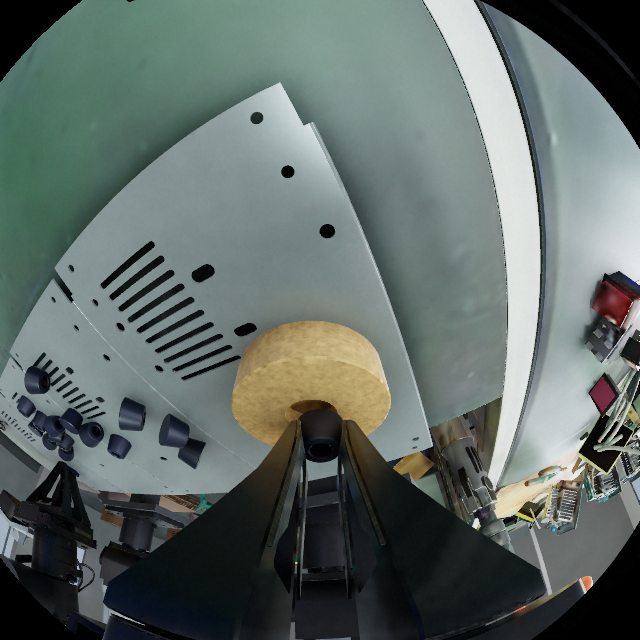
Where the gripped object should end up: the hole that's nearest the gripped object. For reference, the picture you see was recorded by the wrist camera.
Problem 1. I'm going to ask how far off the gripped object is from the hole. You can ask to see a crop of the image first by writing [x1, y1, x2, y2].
[270, 350, 390, 470]
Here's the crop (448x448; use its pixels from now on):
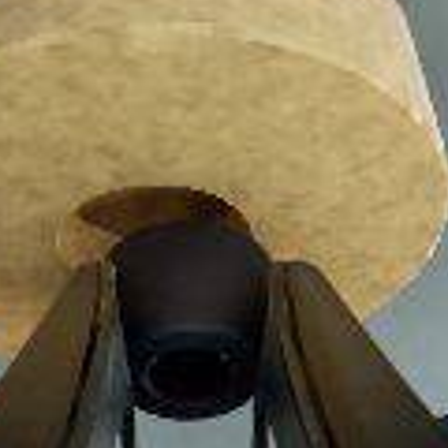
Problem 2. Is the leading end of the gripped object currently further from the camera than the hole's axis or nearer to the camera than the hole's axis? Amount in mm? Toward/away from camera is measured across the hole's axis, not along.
further, 3.0 mm
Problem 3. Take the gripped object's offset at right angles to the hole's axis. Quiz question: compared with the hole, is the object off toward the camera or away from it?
Away from it
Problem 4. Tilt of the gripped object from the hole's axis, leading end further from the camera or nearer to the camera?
further
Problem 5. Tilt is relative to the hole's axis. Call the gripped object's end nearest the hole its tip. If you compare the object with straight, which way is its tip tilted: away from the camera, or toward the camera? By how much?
Away from the camera, 12.8 degrees
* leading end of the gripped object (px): [186, 284]
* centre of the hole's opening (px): [154, 244]
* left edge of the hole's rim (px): [56, 247]
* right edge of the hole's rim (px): [252, 239]
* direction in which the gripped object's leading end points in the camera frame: [-0.03, -0.38, 0.92]
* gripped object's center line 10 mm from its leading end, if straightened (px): [191, 370]
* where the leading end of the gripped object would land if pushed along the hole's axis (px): [184, 259]
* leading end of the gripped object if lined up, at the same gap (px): [155, 269]
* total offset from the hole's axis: 4.2 mm
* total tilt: 12.8°
